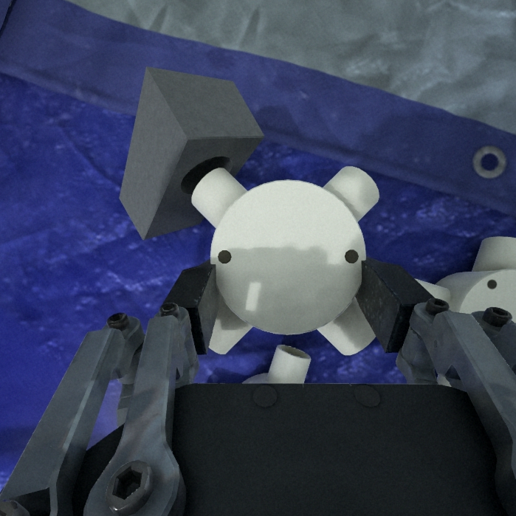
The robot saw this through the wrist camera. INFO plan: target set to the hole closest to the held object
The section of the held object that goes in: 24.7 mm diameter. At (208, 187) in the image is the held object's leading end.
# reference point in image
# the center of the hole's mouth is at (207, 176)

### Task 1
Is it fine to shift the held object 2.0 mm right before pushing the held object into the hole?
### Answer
No. Swing the held object's rear end 15° left, pivoting on its leading end. Then make that move, and push it straight in.
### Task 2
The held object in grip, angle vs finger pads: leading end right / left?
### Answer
Left
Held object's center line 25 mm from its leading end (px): (242, 220)
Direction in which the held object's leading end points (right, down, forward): [-0.71, -0.71, 0.03]
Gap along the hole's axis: 4.9 mm
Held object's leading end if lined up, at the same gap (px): (211, 185)
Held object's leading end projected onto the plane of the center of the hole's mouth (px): (204, 178)
